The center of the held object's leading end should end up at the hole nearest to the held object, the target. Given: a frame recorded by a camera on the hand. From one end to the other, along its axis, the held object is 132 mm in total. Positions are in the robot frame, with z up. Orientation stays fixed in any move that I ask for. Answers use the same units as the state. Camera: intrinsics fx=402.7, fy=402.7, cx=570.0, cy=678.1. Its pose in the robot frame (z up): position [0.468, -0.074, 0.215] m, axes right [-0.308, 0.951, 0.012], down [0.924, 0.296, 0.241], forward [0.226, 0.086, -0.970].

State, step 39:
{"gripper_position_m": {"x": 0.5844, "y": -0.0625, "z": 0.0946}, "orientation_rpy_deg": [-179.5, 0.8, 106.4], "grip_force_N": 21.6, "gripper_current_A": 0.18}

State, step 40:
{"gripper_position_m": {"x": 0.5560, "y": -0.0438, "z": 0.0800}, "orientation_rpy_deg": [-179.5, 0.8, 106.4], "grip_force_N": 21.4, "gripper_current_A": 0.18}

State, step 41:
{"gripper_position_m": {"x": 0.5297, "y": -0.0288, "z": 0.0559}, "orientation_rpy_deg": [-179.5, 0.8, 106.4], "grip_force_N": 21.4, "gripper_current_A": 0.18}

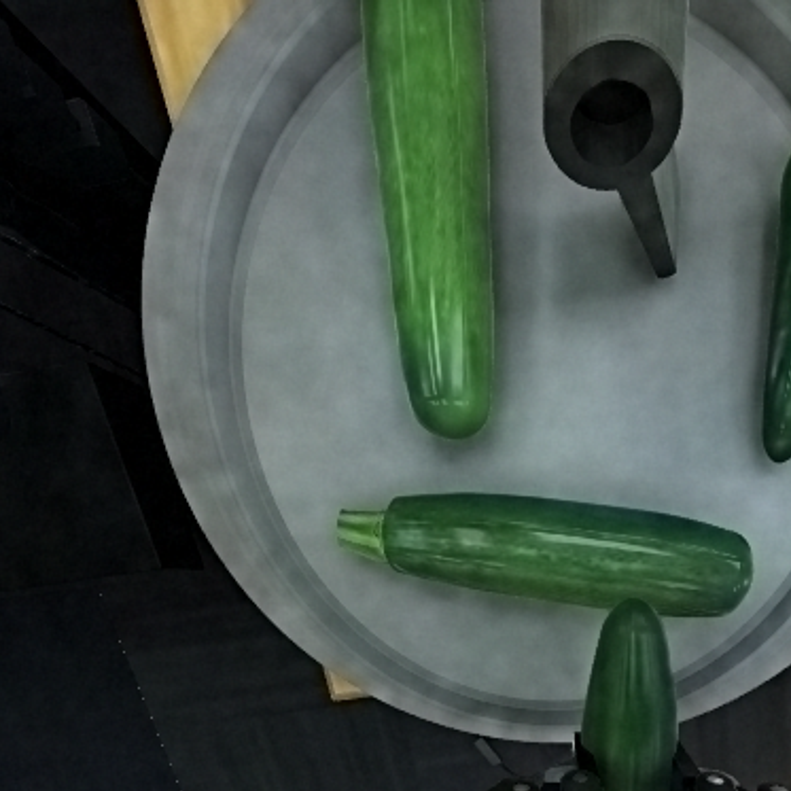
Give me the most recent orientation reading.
[-179.5, 0.8, 106.4]
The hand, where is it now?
{"x": 0.5297, "y": -0.0288, "z": 0.0559}
